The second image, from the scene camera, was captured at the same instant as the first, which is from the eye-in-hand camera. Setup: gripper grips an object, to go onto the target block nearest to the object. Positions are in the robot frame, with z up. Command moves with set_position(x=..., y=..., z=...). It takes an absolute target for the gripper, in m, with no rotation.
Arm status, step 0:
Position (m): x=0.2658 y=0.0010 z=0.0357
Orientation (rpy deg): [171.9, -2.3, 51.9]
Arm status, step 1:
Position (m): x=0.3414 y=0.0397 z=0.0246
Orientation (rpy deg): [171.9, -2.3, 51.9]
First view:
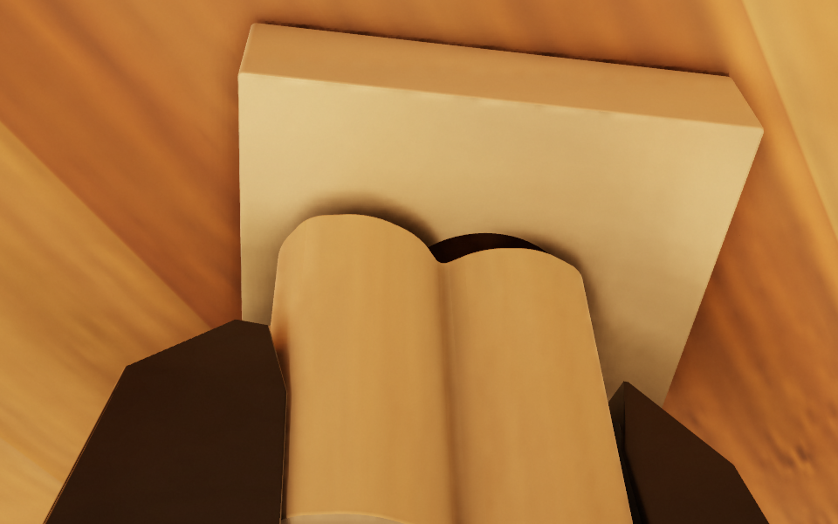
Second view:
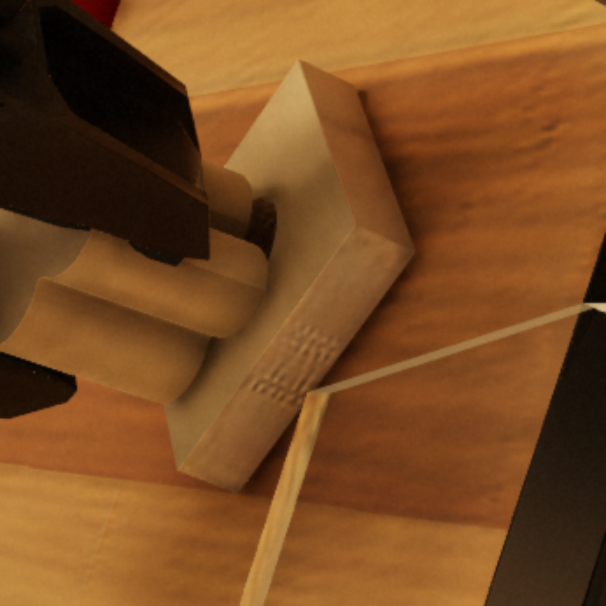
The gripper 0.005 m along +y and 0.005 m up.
set_position(x=0.3414, y=0.0447, z=0.0296)
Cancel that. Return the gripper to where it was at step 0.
set_position(x=0.2658, y=0.0010, z=0.0357)
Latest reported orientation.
[171.9, -2.3, 51.9]
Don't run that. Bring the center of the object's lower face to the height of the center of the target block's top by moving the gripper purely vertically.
set_position(x=0.3414, y=0.0397, z=0.0224)
